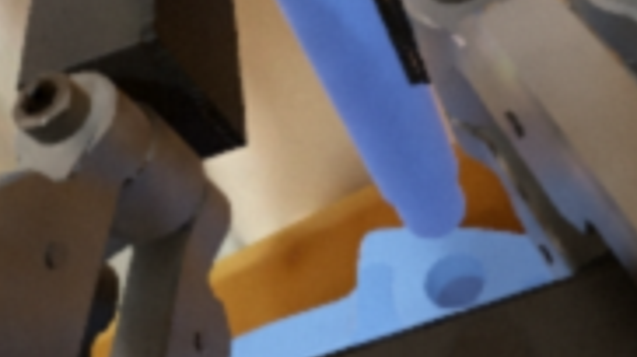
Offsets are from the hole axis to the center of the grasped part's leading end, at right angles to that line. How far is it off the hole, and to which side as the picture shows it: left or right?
2.9 mm to the right

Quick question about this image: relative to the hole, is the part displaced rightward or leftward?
It's displaced rightward.

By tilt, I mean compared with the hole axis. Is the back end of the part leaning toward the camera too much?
Yes
